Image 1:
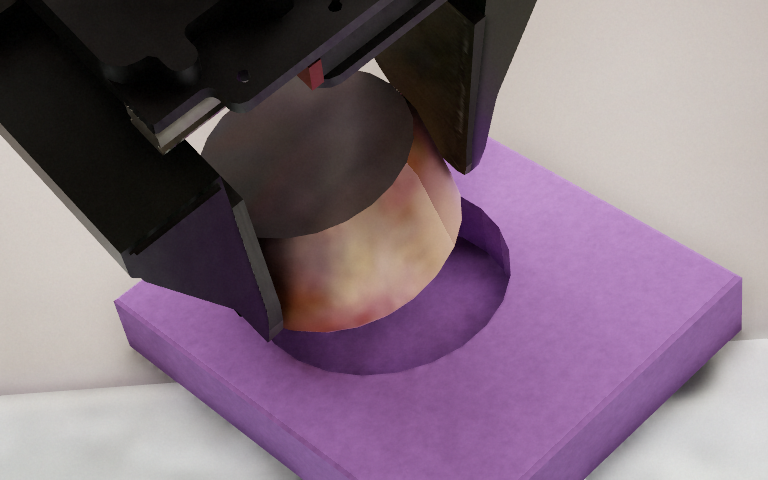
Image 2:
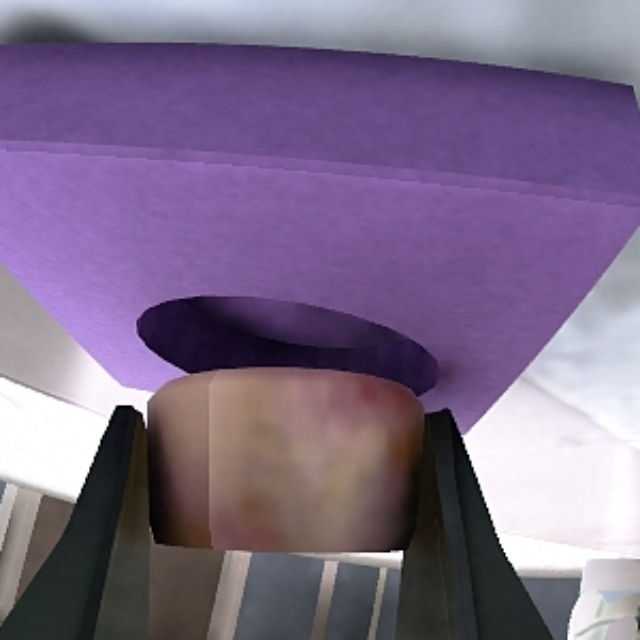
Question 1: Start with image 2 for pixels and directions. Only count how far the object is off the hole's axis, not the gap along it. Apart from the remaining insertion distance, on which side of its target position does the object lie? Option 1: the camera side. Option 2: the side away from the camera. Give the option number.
2

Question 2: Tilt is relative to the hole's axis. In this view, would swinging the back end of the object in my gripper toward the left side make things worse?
No

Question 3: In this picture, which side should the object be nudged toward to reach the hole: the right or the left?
It should be nudged toward the left.

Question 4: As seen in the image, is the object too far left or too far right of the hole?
Too far right

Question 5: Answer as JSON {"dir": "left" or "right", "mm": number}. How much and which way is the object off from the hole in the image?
{"dir": "right", "mm": 1.4}
